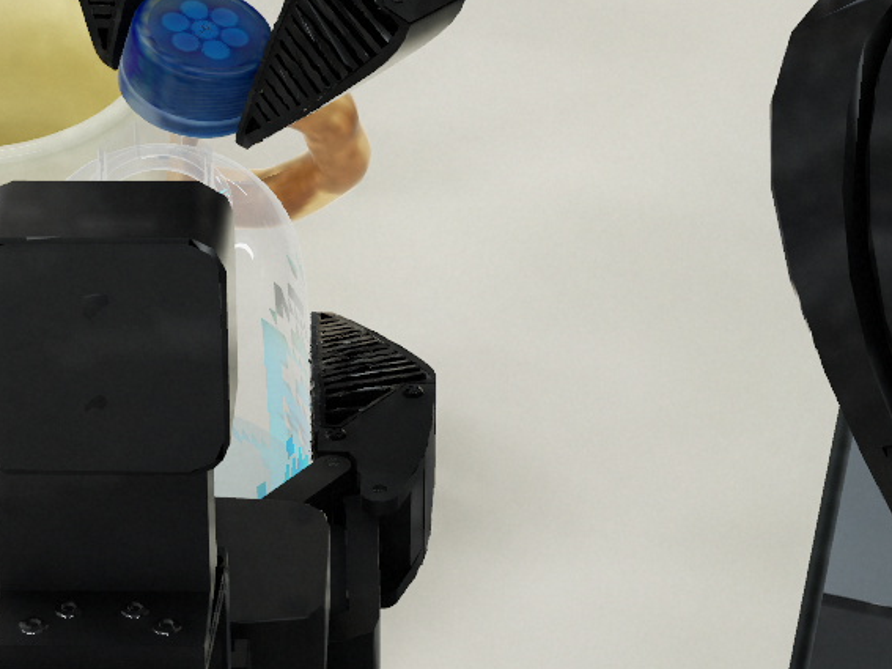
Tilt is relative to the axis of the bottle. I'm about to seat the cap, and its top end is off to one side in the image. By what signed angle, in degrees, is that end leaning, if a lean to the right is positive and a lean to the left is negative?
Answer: 13°
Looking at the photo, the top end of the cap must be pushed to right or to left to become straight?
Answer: left
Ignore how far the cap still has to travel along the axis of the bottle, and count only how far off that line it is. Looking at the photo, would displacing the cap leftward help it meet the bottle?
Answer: Yes
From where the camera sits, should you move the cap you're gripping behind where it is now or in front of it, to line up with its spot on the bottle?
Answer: In front
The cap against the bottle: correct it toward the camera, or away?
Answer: toward the camera
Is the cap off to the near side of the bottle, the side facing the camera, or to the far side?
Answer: far
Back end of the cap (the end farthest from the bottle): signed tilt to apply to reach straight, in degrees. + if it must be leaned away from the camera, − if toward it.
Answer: -12°
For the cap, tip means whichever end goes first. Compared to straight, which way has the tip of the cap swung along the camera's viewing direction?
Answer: Toward the camera
